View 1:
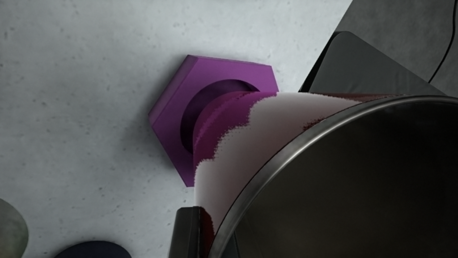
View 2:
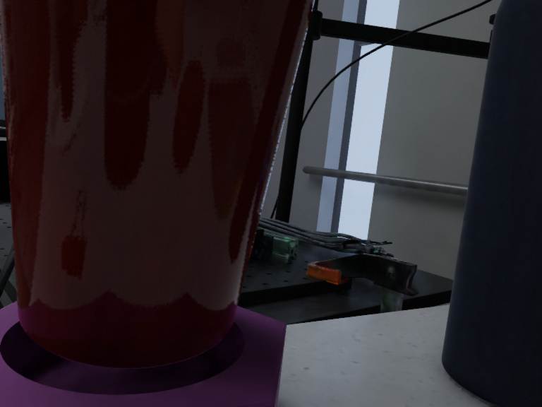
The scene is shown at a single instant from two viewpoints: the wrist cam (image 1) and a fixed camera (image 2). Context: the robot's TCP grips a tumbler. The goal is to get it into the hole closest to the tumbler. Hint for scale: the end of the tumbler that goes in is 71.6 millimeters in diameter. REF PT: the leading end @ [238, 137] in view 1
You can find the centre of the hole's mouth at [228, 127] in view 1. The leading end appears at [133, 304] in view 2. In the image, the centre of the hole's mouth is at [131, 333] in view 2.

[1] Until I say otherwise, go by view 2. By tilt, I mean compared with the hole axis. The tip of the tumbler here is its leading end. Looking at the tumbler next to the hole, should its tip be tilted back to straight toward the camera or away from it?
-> Its tip should be tilted back toward the camera.

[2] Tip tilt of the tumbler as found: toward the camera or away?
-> As found, the tip is tilted 11° away from the camera.

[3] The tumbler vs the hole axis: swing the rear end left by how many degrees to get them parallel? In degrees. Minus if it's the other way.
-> 1

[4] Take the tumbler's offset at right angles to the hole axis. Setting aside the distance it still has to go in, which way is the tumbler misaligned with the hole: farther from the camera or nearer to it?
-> Farther
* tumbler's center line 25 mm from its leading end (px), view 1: [247, 146]
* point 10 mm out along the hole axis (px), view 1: [233, 132]
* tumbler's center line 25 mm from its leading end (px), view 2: [140, 236]
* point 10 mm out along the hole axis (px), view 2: [134, 303]
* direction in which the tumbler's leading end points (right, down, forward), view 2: [-0.18, 0.94, 0.28]
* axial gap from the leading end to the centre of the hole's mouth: 6.7 mm
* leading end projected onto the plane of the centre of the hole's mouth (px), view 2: [132, 323]
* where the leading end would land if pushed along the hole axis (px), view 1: [235, 134]
